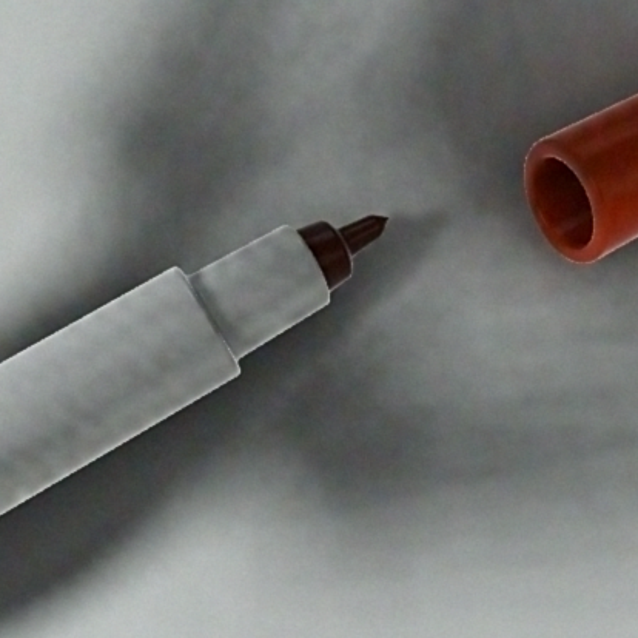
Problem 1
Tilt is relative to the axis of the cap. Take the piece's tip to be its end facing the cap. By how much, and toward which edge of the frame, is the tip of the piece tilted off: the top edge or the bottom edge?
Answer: 3° toward the top edge
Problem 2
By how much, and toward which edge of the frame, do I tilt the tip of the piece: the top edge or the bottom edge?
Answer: 3° toward the bottom edge
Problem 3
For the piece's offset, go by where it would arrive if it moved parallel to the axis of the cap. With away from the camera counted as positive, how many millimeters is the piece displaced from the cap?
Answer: 3 mm
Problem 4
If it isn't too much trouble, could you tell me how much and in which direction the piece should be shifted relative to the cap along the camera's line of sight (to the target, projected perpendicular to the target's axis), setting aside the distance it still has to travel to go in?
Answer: 3 mm toward the camera
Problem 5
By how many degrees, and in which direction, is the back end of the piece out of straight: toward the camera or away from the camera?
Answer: 6°, toward the camera
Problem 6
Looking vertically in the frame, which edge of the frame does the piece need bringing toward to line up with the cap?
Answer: The bottom edge
